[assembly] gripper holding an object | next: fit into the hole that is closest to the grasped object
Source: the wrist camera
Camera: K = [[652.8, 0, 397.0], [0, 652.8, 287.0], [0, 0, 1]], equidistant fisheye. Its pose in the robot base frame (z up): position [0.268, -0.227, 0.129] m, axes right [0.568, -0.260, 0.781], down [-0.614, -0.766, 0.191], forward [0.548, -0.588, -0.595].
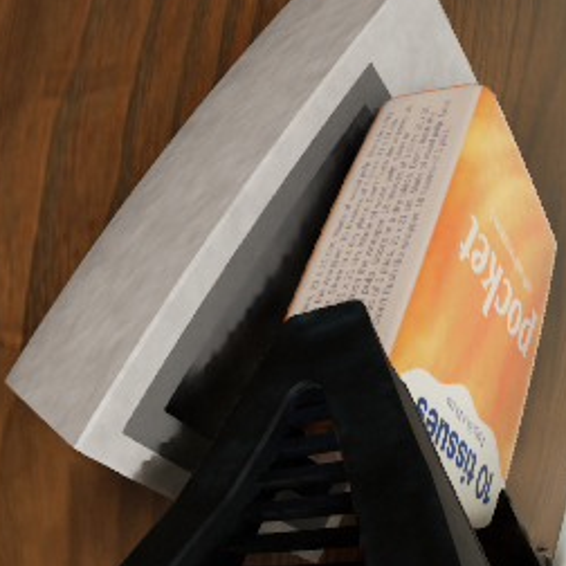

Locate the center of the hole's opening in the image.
(339, 317)

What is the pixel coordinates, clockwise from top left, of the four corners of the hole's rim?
(365, 102), (458, 254), (321, 506), (161, 411)

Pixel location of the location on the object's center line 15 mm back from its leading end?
(441, 312)

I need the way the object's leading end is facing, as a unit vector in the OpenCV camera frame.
[-0.86, -0.01, 0.51]

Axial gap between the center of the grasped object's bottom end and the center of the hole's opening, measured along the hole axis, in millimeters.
9.6 mm

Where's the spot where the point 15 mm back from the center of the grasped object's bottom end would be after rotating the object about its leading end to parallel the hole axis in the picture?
(435, 326)

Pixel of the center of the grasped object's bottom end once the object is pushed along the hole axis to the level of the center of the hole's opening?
(343, 300)

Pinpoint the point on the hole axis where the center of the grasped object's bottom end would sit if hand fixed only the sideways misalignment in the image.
(373, 327)

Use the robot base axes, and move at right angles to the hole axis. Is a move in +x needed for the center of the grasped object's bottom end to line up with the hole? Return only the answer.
No

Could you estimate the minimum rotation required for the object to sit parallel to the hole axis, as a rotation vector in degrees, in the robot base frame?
[4, -12, 0]

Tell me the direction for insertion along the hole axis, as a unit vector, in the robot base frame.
[0.00, 0.00, -1.00]

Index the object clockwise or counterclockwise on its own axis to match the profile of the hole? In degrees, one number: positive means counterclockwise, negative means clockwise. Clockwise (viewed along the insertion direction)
0

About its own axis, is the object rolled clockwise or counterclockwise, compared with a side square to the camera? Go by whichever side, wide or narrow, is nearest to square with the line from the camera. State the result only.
Clockwise

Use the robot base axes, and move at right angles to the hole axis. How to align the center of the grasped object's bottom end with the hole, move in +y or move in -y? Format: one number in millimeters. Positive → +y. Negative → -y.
-2.8

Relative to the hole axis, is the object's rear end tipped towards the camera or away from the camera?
Away
